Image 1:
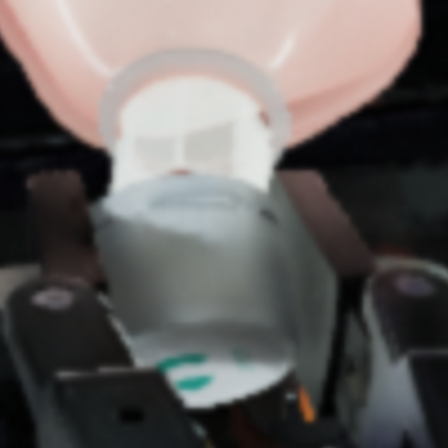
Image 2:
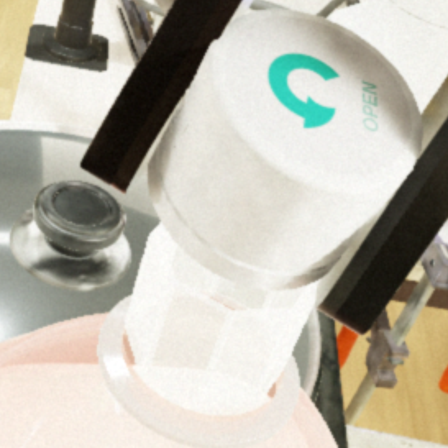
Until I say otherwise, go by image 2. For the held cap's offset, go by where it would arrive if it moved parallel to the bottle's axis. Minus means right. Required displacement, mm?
-1 mm

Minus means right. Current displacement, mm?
1 mm

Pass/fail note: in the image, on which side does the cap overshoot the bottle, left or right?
Left

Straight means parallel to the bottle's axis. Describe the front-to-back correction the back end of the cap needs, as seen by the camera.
Leaning away from the camera

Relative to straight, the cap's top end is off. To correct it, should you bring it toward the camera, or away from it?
away

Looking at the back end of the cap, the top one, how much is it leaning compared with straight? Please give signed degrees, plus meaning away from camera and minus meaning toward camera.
-12°

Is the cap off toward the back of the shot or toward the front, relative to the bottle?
Toward the back

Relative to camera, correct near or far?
Near

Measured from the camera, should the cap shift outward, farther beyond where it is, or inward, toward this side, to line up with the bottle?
Inward

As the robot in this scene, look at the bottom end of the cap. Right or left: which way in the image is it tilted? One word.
left
